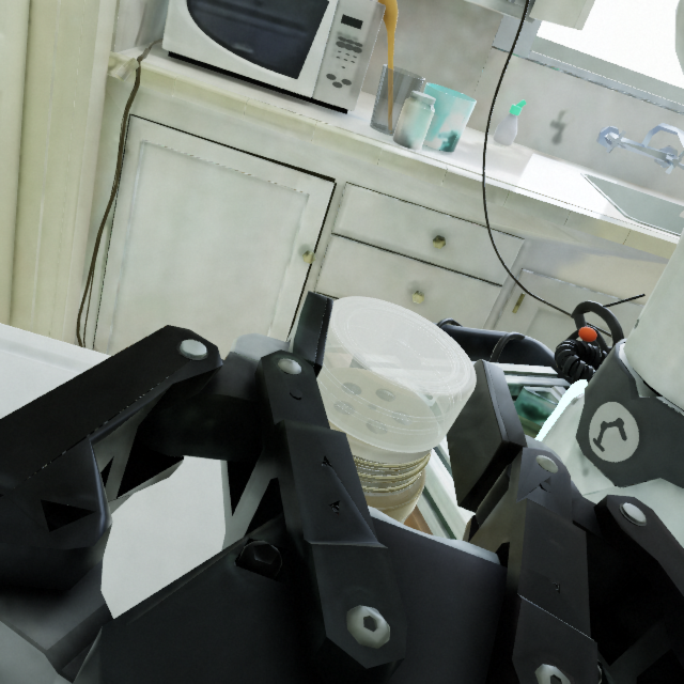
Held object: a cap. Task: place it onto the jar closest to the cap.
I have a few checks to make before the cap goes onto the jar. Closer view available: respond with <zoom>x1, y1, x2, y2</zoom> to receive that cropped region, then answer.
<zoom>230, 210, 520, 500</zoom>
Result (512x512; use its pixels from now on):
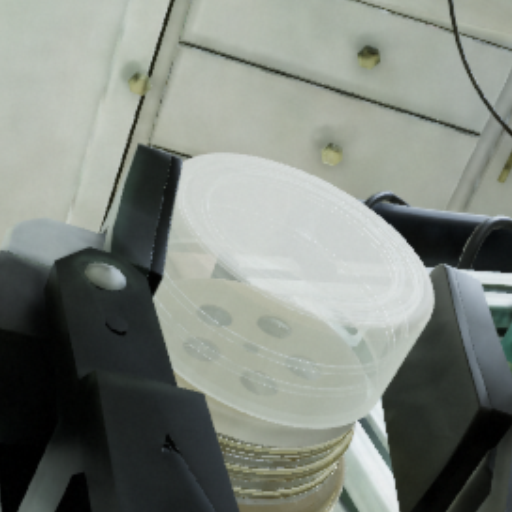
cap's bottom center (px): (254, 326)
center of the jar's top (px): (251, 346)
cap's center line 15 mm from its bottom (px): (295, 250)
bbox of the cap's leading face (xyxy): [121, 239, 381, 428]
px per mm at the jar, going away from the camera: 3.4
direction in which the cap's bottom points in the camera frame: [-0.38, 0.79, 0.48]
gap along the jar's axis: 4.6 mm
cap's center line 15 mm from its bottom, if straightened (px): (285, 245)
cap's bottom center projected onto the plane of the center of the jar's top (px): (245, 349)
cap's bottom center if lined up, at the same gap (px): (260, 323)
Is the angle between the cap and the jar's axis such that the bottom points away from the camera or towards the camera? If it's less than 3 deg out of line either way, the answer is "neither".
neither
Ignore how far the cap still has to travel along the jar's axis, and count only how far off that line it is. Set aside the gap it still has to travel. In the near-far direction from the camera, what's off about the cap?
It's too near the camera.
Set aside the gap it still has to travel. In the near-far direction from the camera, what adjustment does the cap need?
Move it farther from the camera.
